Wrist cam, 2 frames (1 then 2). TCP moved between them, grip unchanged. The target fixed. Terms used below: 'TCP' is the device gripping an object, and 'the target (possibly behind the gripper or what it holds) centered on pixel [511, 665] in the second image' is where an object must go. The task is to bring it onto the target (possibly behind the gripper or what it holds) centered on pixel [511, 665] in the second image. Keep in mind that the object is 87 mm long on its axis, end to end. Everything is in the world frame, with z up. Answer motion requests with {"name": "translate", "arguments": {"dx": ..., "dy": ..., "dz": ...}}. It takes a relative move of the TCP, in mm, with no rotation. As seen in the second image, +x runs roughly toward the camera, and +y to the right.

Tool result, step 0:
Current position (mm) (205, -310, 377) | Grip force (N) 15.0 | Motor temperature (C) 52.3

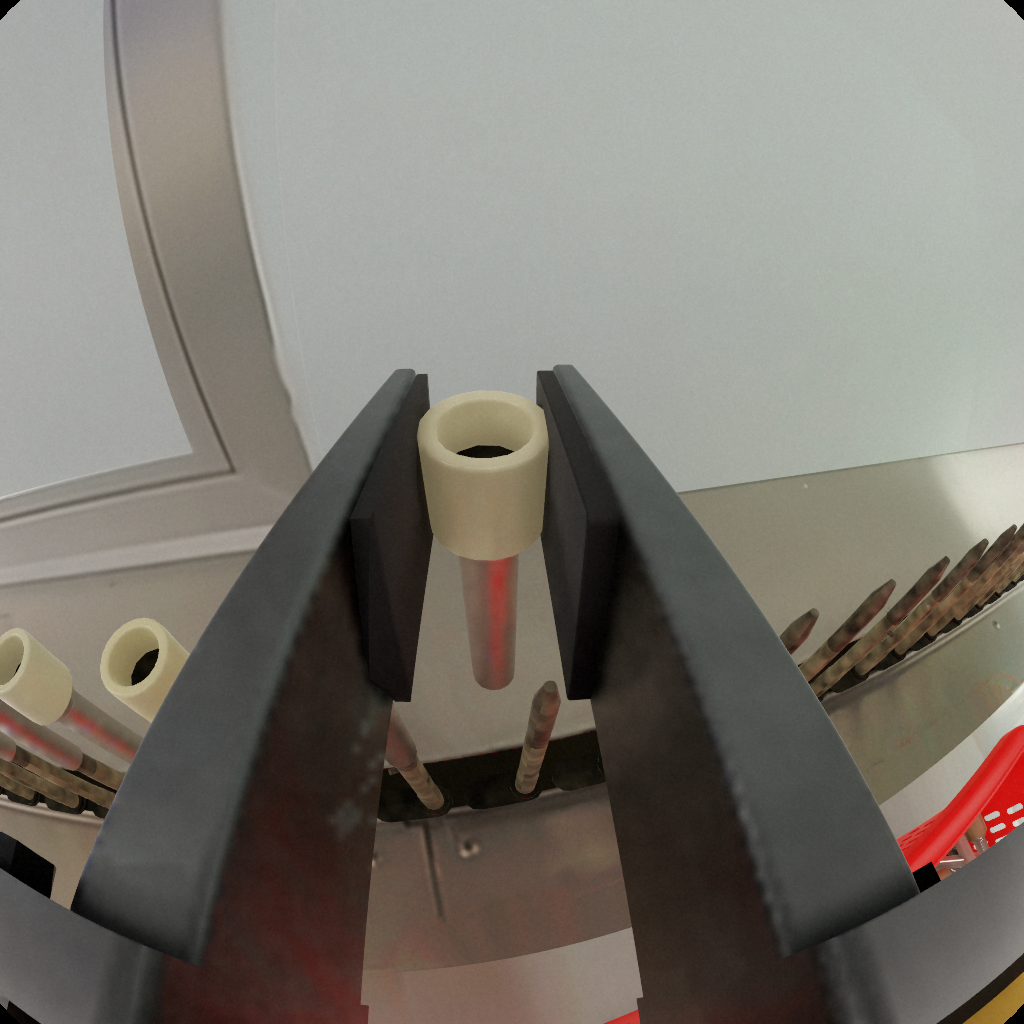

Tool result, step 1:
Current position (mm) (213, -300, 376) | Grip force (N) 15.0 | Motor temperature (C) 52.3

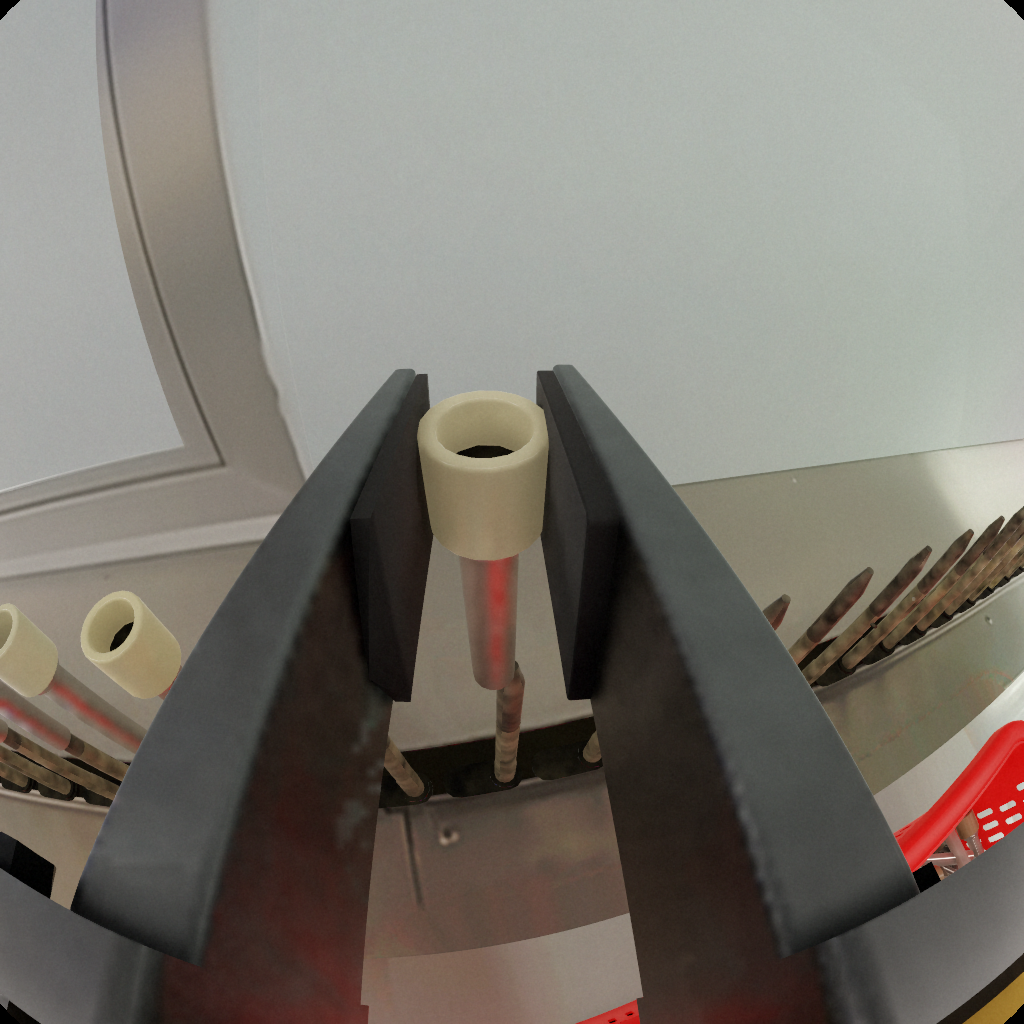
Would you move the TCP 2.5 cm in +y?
{"name": "translate", "arguments": {"dx": 0, "dy": 25, "dz": 0}}
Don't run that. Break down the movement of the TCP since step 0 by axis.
(8, 10, -1)
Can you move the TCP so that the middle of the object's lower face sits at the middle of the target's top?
{"name": "translate", "arguments": {"dx": -2, "dy": 6, "dz": -1}}
